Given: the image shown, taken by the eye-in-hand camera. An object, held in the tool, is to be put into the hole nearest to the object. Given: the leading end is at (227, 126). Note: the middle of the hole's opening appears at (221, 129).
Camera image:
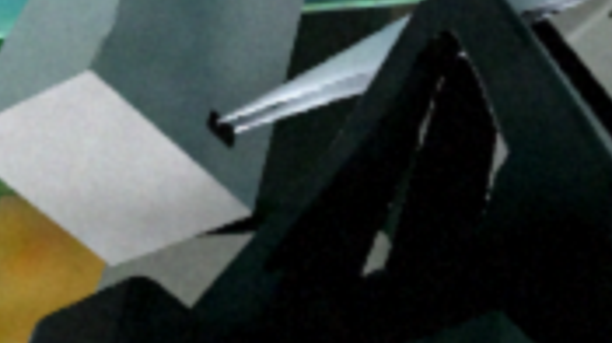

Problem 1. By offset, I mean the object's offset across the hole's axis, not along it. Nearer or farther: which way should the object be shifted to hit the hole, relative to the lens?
Farther
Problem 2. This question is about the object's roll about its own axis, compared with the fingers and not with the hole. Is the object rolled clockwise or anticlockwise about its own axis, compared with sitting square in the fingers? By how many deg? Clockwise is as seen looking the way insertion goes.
Can't tell exactly from this view: probably between 3 degrees clockwise and 32 degrees anticlockwise. A closer look or another angle would help.
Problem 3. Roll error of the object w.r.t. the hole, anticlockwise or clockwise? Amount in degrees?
Can't tell exactly from this view: probably between 10 degrees anticlockwise and 45 degrees anticlockwise. I'd look again from closer, or from another side.
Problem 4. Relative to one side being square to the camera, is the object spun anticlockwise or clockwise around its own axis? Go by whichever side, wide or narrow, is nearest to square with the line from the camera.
Clockwise
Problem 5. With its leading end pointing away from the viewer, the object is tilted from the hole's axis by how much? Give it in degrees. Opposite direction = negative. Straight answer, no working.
-1
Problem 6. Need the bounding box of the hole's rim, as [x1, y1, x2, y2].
[205, 107, 237, 150]
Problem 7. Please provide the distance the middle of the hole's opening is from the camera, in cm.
20.7 cm
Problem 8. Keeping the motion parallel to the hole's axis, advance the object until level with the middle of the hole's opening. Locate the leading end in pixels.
(215, 131)
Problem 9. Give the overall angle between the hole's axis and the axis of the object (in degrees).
1
